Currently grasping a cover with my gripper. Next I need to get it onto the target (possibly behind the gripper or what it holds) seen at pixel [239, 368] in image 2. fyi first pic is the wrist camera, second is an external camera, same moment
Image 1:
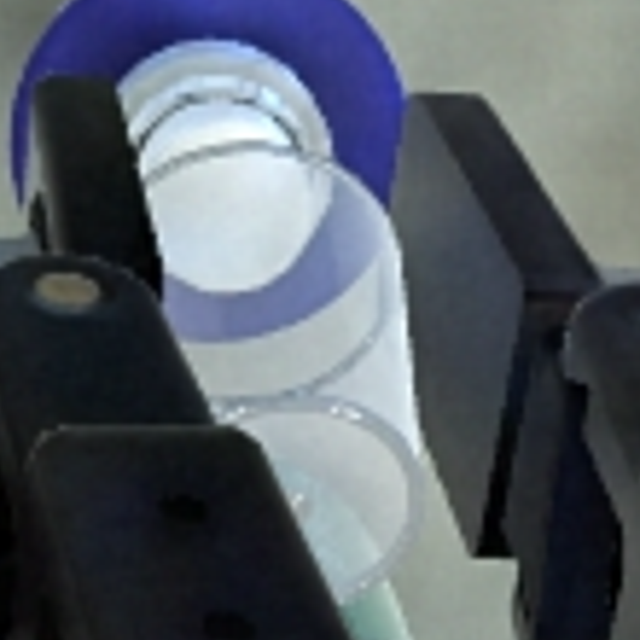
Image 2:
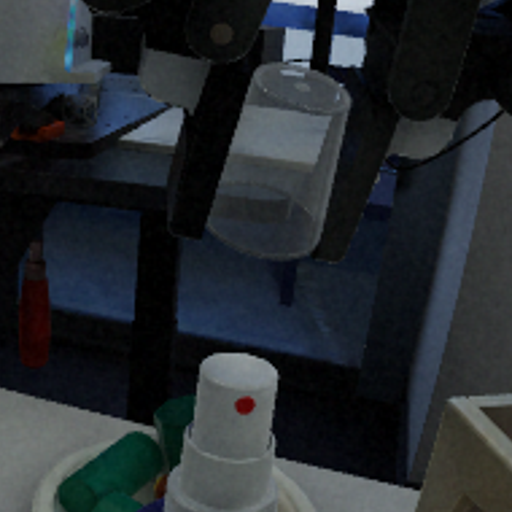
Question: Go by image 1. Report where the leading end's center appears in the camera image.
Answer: (243, 275)
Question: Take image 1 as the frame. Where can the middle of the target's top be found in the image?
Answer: (226, 208)
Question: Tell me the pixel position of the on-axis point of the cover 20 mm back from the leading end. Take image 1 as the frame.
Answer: (272, 414)
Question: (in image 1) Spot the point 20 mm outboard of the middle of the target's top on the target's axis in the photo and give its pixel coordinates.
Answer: (235, 241)
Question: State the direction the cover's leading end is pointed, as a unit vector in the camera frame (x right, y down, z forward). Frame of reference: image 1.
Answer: [0.04, -0.42, 0.91]
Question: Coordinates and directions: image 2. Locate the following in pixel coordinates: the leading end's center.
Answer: (260, 219)
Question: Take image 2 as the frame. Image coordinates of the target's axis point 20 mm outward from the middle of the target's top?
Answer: (251, 284)
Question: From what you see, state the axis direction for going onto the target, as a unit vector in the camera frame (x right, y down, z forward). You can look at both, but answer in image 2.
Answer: [-0.09, 0.90, 0.43]
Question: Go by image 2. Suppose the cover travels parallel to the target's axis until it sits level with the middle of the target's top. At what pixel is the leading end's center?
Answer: (240, 369)
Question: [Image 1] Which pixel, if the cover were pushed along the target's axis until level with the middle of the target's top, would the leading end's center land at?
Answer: (225, 212)
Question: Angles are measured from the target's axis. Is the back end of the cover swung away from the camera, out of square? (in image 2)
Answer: No
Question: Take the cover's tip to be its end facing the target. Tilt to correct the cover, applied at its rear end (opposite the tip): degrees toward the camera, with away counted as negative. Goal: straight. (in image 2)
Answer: -19°
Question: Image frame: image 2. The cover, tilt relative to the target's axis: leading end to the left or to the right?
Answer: Left
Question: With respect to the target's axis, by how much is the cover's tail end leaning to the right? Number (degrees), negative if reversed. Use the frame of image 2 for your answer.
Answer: +9
